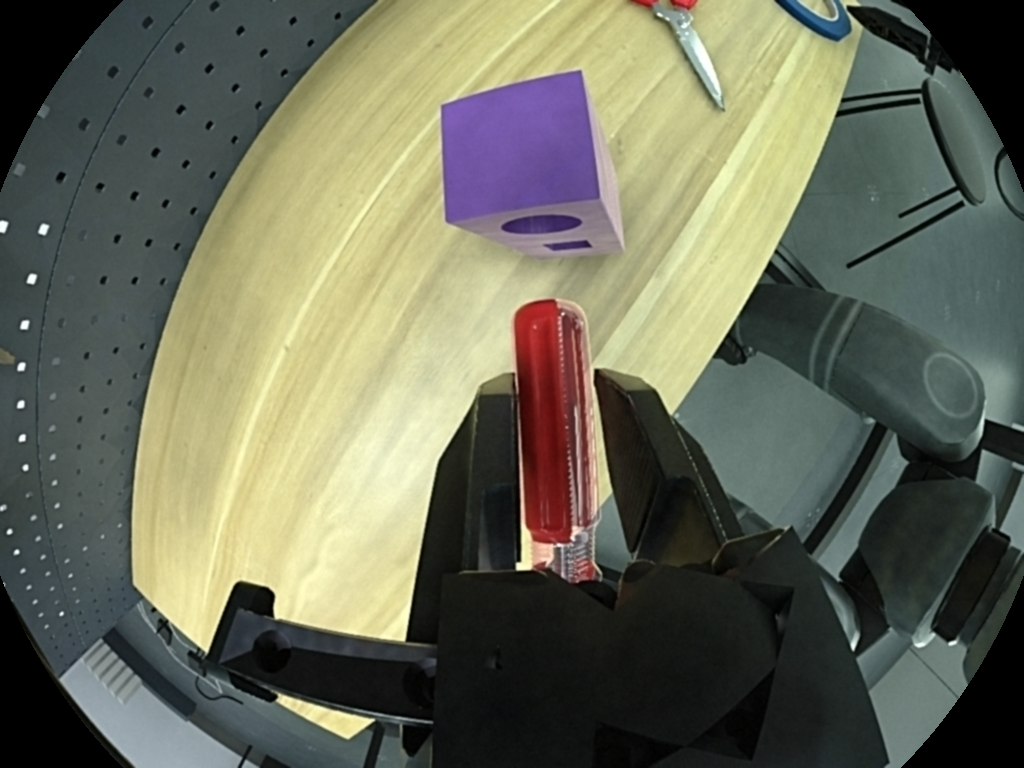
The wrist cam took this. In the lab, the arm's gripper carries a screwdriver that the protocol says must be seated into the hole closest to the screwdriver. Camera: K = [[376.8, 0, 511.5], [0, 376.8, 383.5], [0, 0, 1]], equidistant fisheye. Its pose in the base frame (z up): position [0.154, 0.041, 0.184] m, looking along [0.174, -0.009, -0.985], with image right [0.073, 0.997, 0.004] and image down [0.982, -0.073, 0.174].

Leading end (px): [547, 306]
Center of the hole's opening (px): [541, 225]
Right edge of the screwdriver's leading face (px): [578, 303]
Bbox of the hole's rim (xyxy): [500, 214, 582, 234]
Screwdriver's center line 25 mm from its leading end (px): [553, 391]
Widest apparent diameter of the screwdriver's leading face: 63 px
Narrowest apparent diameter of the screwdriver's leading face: 20 px
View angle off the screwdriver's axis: 71 deg
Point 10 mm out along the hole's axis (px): [544, 257]
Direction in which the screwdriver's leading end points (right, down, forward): [-0.06, -0.99, 0.12]
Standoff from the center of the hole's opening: 24.7 mm
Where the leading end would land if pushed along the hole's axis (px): [540, 224]
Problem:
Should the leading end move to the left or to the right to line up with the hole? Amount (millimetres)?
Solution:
0.3 mm right
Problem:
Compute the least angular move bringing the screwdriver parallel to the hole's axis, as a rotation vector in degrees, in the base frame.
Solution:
[0, 17, 1]
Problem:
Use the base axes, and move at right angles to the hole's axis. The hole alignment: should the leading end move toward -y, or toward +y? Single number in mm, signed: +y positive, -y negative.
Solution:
0.4
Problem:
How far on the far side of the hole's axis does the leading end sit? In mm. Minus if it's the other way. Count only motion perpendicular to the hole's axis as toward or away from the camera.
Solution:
-1.6
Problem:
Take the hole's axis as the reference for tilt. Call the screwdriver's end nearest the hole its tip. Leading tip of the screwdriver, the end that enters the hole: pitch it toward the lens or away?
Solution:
Toward the lens
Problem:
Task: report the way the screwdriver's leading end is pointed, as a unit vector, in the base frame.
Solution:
[-0.96, 0.02, -0.29]
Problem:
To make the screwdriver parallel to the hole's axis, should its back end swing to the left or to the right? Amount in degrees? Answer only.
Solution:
1 deg left
